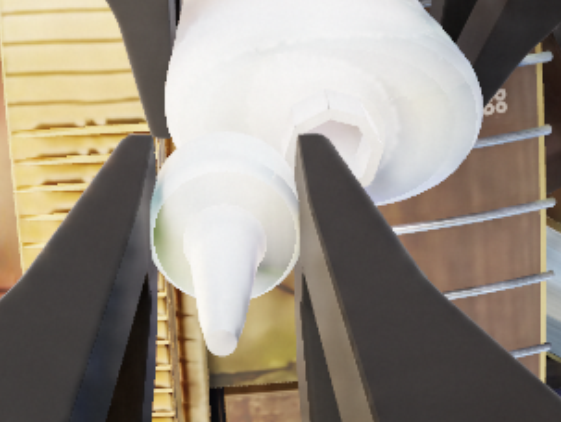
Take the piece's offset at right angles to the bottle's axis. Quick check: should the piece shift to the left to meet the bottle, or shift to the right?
It should shift to the right.
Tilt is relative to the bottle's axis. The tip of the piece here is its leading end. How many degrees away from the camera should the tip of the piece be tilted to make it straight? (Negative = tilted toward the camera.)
-5°
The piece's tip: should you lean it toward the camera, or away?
toward
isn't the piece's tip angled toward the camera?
no
